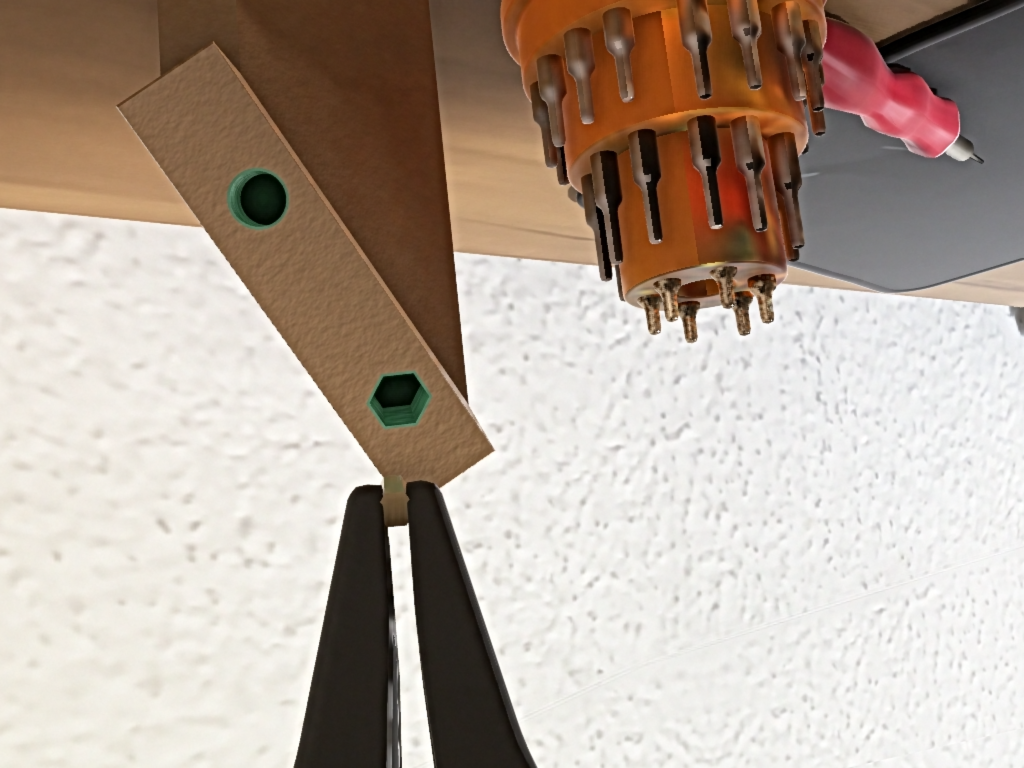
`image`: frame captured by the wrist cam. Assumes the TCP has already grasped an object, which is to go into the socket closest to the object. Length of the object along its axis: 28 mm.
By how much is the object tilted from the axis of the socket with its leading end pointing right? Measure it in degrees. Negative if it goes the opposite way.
1
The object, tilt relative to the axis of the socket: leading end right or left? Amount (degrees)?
1° right
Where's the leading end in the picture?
[392, 480]
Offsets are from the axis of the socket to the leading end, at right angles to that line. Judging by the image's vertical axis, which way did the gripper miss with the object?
Down
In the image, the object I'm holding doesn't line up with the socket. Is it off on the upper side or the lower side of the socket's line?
lower
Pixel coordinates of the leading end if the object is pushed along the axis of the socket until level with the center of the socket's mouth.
[390, 468]
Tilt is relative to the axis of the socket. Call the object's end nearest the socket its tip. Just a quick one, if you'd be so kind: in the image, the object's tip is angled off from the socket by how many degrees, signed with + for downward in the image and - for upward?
+7°
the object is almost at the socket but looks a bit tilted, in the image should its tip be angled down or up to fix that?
its tip should be angled up.
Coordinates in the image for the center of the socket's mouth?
[399, 399]
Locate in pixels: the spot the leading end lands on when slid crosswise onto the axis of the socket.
[401, 409]
